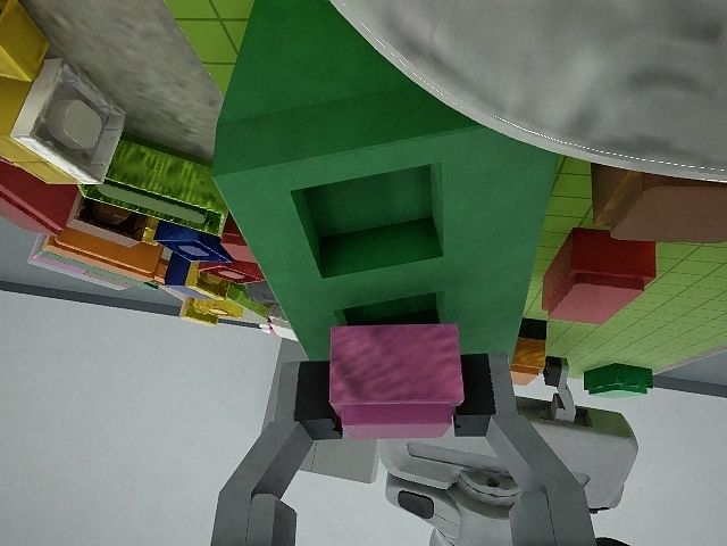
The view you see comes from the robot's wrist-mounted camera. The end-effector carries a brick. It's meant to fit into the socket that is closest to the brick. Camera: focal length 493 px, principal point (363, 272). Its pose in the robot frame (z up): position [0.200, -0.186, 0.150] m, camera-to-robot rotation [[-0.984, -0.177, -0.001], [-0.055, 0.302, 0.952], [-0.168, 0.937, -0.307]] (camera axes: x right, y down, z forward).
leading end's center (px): (393, 343)
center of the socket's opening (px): (393, 328)
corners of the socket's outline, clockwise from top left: (333, 310), (444, 290), (445, 343), (351, 359)
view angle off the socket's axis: 60°
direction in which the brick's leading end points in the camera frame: [-0.01, -0.90, 0.43]
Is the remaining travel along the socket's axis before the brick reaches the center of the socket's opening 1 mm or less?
no
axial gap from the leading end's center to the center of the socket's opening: 11.8 mm
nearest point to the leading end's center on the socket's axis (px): (399, 362)
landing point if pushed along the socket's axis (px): (386, 308)
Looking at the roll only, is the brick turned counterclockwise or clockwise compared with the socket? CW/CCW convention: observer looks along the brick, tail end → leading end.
clockwise
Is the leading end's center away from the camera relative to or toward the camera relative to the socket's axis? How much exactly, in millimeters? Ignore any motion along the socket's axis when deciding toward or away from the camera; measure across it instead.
toward, 12.5 mm
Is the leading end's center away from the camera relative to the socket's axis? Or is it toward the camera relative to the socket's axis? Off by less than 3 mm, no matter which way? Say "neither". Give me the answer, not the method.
toward
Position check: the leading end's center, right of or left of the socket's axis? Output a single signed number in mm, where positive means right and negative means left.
-1.0
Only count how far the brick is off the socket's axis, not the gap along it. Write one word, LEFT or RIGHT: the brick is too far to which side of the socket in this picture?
LEFT
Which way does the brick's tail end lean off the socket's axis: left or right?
left
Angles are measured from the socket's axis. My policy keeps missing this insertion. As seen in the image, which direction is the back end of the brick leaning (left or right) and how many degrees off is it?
Left, 8 degrees
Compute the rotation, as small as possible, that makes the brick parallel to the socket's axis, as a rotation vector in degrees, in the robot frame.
[12, -6, 1]
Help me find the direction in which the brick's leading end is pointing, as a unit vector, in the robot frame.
[0.17, 0.14, -0.98]
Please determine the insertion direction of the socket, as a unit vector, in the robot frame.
[0.26, 0.33, -0.91]
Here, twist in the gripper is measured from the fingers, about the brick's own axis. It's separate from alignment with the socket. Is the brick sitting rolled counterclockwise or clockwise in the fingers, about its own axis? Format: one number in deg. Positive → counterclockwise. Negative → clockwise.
-5
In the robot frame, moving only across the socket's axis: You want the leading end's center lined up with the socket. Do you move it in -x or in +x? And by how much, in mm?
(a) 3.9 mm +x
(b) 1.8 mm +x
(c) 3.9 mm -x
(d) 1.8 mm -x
c
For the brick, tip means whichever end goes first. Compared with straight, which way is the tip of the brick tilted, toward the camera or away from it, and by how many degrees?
Toward the camera, 10°
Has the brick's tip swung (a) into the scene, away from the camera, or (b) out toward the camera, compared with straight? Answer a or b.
b
